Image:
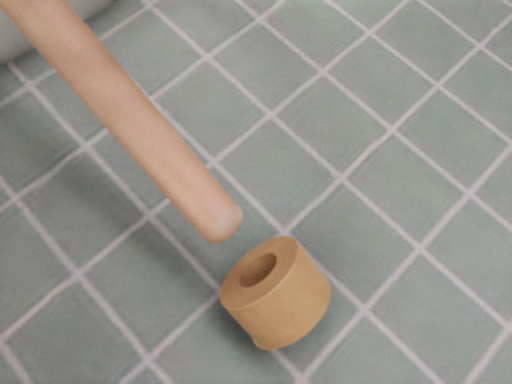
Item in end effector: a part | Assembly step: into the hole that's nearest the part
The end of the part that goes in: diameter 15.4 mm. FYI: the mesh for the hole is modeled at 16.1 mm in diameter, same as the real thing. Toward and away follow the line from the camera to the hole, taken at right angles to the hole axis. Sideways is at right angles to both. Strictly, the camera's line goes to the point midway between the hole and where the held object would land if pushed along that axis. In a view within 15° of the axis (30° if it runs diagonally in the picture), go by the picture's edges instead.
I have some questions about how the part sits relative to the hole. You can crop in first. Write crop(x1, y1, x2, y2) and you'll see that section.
crop(80, 60, 330, 310)
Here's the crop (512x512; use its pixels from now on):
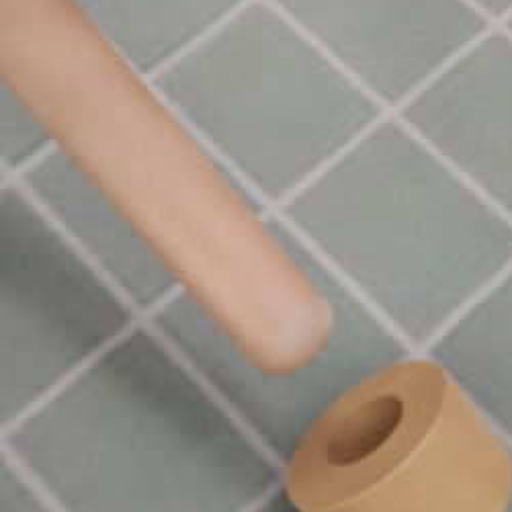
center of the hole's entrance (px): [364, 429]
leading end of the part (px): [306, 352]
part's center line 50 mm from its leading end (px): [88, 99]
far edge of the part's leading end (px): [299, 344]
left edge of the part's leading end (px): [274, 380]
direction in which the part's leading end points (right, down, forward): [0.62, 0.75, 0.22]
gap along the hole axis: 19.8 mm
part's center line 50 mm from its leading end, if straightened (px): [90, 94]
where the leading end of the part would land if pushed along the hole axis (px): [378, 438]

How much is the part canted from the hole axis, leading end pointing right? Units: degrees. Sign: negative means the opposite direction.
1

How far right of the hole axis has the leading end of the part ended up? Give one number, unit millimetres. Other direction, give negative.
0.8

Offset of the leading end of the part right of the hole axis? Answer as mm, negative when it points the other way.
0.8

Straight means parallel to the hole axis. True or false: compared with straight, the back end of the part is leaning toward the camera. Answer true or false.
false

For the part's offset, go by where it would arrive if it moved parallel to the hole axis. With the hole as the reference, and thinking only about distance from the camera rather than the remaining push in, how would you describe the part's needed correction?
Further from the camera

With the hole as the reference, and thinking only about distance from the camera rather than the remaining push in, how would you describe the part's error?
Closer to the camera than the target
